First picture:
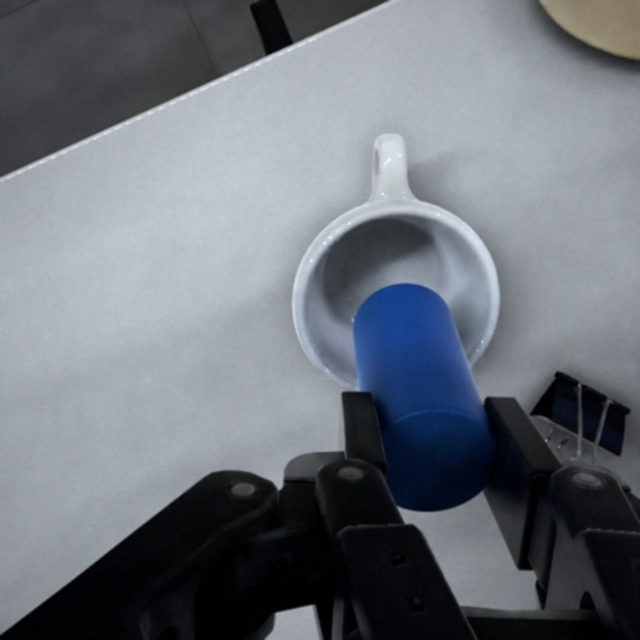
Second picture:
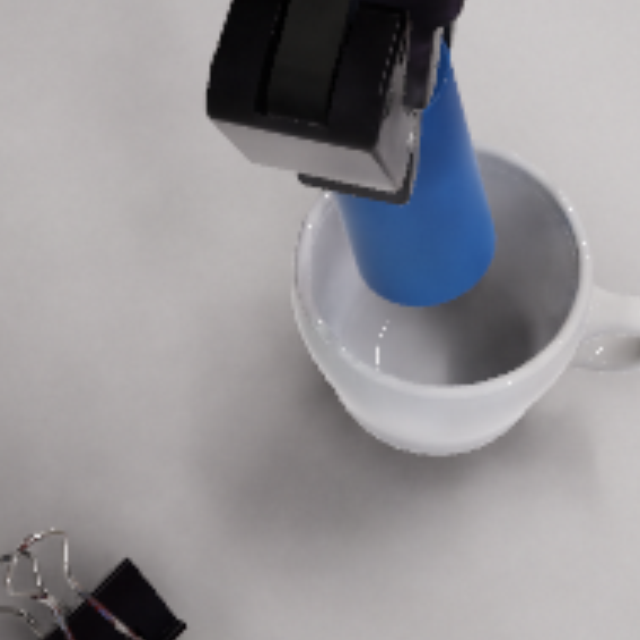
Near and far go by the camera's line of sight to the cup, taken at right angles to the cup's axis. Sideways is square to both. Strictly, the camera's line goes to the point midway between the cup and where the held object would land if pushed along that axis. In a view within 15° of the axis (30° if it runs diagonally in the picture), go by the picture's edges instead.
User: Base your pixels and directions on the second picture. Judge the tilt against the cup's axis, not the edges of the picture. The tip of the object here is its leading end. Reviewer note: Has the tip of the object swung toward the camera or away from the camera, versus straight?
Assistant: The tip has swung 3° toward the camera.
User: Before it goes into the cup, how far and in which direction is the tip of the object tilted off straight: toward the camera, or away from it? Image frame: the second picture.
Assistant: 3° toward the camera
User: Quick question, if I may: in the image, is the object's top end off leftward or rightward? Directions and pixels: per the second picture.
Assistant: It is off 11° leftward.
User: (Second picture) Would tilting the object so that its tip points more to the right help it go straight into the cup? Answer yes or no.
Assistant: no
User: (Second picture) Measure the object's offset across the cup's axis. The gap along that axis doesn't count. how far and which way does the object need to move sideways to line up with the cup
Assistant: 3.8 mm right
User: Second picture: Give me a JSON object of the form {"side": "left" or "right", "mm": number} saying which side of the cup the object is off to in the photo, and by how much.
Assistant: {"side": "left", "mm": 3.8}
